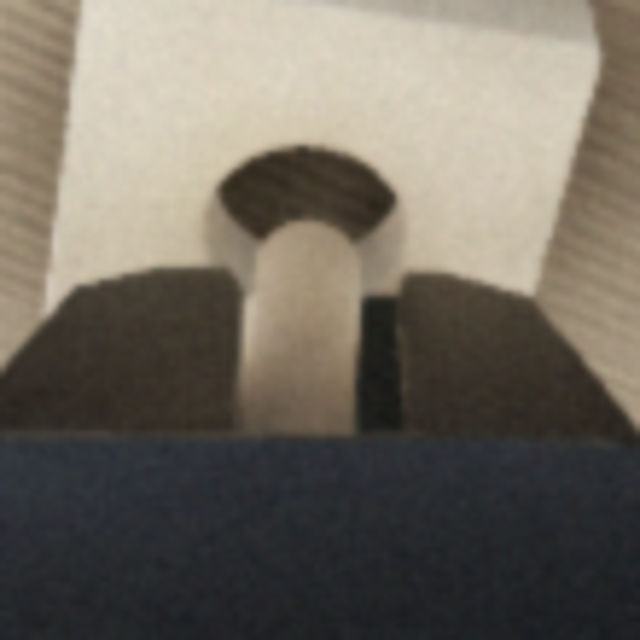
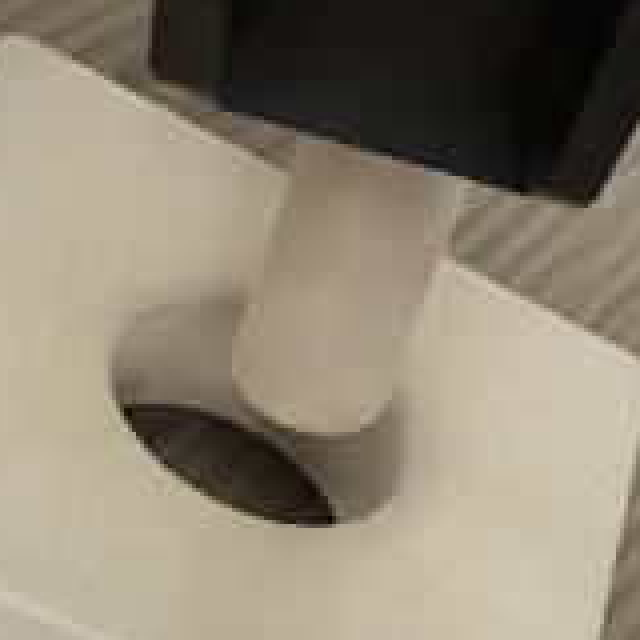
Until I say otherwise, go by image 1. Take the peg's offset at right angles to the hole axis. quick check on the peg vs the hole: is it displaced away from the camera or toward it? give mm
away from the camera, 2 mm

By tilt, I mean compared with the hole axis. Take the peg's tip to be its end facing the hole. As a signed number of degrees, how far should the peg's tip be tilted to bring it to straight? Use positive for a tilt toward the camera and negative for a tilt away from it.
+8°

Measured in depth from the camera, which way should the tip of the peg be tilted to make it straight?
Toward the camera

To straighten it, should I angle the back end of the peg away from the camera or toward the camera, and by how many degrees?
Away from the camera, 8 degrees
